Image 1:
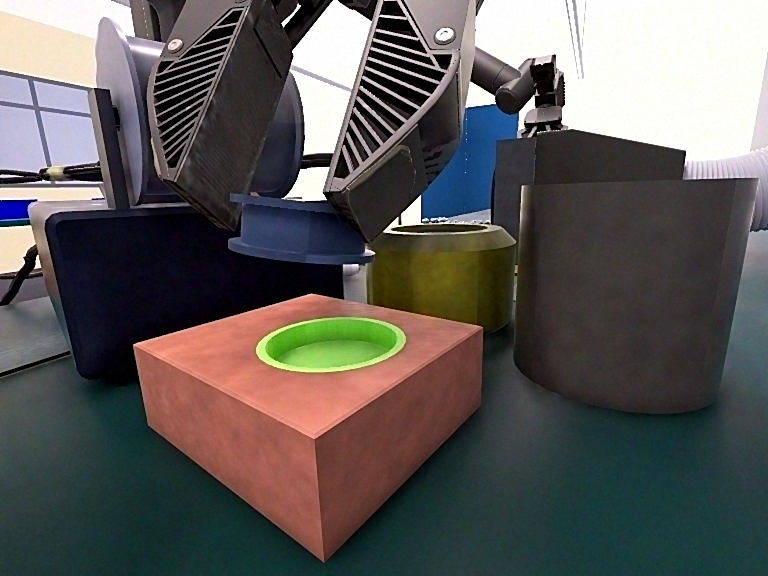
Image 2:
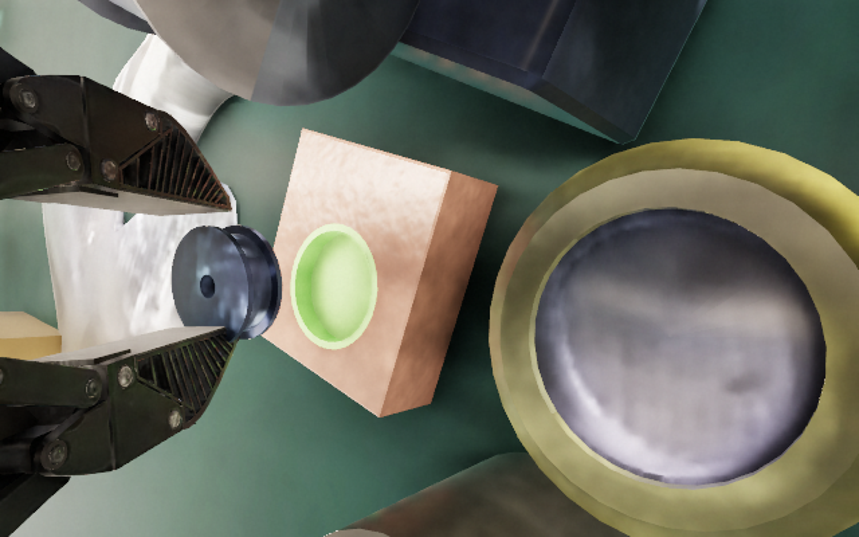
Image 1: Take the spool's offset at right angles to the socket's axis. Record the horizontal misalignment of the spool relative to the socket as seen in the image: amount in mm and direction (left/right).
7 mm left
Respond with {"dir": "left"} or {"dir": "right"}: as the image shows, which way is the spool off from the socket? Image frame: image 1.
{"dir": "left"}
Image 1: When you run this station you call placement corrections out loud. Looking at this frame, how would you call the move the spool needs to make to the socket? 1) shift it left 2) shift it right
2
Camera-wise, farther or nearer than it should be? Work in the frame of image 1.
Nearer
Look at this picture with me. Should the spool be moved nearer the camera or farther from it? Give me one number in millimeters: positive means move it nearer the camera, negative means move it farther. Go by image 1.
-10 mm
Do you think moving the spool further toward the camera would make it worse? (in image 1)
Yes
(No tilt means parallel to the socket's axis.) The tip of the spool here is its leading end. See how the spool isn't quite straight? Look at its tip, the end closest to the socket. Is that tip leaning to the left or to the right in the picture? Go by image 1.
Left
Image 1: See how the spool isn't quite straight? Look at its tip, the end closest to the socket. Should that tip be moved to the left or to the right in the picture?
Right
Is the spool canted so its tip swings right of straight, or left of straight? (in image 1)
Left
